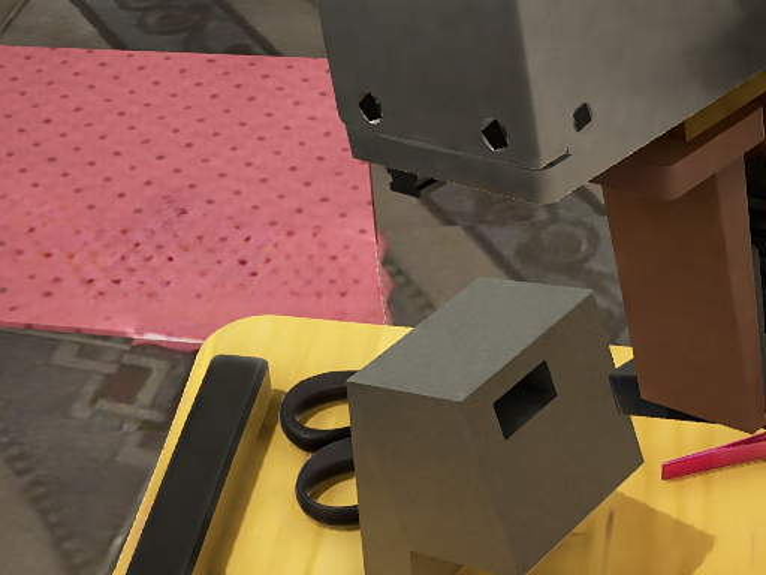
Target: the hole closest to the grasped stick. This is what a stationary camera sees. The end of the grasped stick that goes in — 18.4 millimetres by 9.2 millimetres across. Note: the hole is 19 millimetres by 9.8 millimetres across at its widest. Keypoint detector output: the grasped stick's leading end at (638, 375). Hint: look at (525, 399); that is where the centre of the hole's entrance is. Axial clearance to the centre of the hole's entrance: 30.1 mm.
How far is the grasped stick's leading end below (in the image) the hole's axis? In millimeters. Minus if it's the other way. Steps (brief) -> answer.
Leading end at (638, 375), hole at (525, 399)
Gap along the axis ≈ 30.1 mm
Pushed straight in, it lands at (531, 359)
Its miss has a component of 40.7 px toward the top of the picture
Scale that way ≈ 4.51 px/mm
Offset = 40.7 / 4.51 = 9.0 mm
Answer: -9.0

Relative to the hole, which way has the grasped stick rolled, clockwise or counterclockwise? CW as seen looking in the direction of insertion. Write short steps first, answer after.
Across its leading end, its midline runs from (633, 355) to (643, 395)
Matched to the hole, that would run from (631, 357) to (645, 394)
So it's rolled about 7° clockwise
Answer: Clockwise

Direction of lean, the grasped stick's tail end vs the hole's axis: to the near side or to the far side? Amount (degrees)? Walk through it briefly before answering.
If it were straight, the grasped stick would be seen about 52° from end-on
It's seen about 48° from end-on
Its tail end leans 52 - 48 = 4° to the near side, so its leading end points to the far side
Answer: Near side, 4 degrees

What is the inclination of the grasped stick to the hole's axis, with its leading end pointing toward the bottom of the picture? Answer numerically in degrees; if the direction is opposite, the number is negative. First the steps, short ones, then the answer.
Leading end at (638, 375)
10 mm back along its center line: (675, 379)
If it were straight, that would be at (676, 381)
The difference has a component of 2.4 px toward the top of the picture
At about 4.87 px/mm, that's 2.4 / 4.87 = 0.5 mm
Its tail end leans asin(0.5 / 10) = 3° that way, so its leading end points toward the bottom of the picture
Answer: 3

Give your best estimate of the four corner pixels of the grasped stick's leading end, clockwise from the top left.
(605, 373), (659, 338), (670, 377), (616, 414)

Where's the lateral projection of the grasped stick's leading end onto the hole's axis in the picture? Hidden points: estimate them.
(632, 418)
